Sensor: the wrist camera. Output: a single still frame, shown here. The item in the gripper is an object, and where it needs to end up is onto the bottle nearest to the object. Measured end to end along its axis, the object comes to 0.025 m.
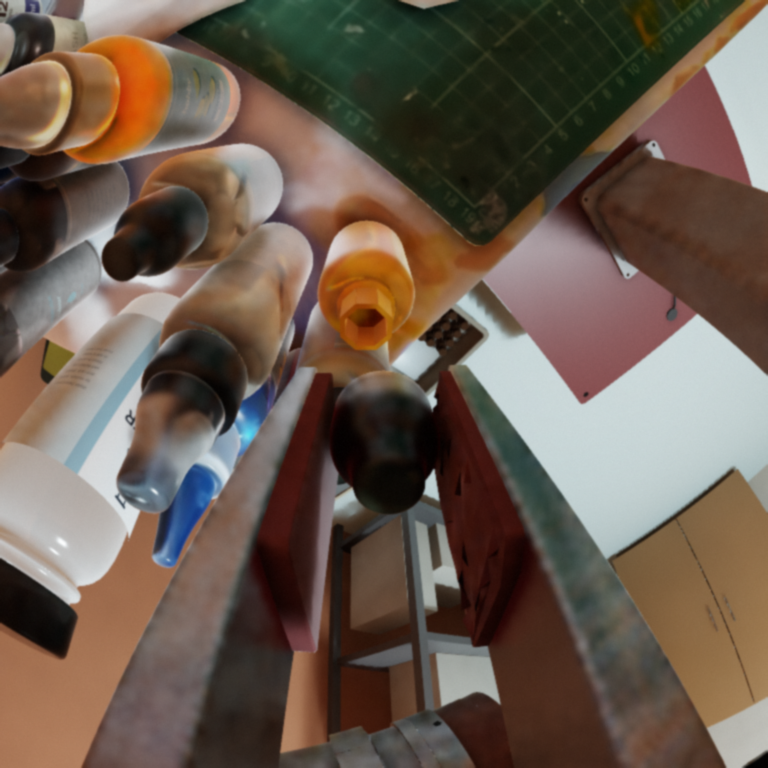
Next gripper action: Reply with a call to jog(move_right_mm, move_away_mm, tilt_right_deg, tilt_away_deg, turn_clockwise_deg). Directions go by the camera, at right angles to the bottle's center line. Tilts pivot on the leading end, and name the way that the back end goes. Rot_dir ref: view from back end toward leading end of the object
jog(-3.2, -1.4, 0, 18, 0)
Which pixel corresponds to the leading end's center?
[382, 416]
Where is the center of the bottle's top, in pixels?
[366, 327]
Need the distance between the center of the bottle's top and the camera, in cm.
10.5 cm
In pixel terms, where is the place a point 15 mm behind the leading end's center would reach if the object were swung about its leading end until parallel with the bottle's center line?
[385, 475]
